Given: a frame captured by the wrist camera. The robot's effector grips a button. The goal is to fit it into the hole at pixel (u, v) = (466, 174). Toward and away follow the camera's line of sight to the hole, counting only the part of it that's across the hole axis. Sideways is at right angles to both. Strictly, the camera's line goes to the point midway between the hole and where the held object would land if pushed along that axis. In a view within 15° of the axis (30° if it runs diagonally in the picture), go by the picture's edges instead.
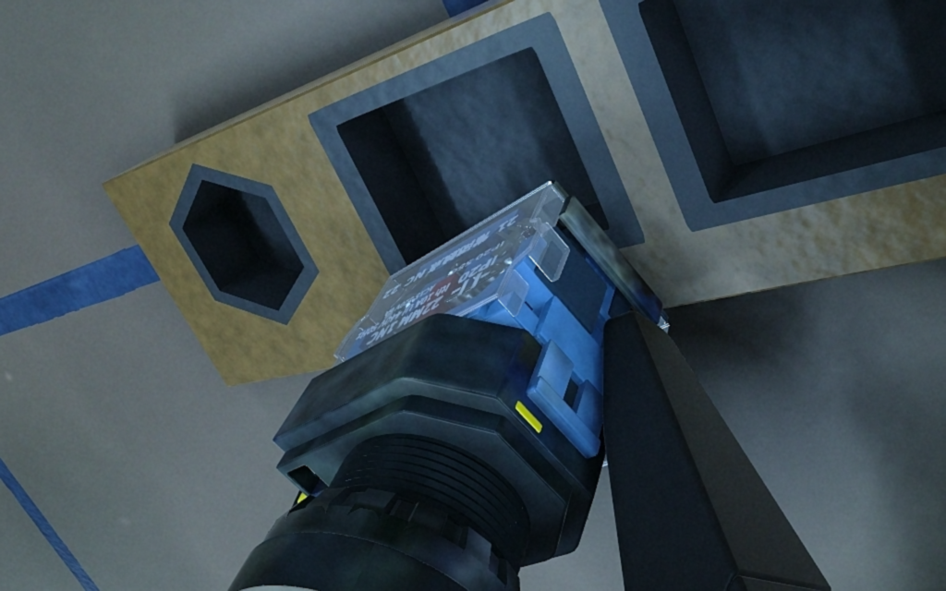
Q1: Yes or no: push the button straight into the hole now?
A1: No. Tilt the button's tail end 10° left, pivoting on its leading end. Roll it 12° clockwise, as seen from its tail end. Move the button 18 mm left and 2 mm towards the camera. Then slide it straight in.
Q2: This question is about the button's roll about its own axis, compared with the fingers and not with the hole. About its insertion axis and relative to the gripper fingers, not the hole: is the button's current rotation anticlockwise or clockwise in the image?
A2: anticlockwise
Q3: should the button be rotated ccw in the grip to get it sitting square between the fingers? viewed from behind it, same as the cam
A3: no
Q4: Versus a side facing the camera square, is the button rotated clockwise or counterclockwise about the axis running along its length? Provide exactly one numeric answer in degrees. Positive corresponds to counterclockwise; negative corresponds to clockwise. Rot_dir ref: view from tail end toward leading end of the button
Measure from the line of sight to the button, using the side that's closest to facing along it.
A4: -32
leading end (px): [525, 295]
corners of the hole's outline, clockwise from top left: [334, 125], [532, 44], [610, 228], [413, 277]
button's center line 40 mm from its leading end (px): [427, 520]
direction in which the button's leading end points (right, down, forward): [0.31, -0.60, 0.73]
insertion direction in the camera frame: [0.44, -0.50, 0.75]
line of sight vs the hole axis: 36°
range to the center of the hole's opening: 13.0 cm
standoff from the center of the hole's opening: 8 mm
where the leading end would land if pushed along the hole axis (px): [548, 267]
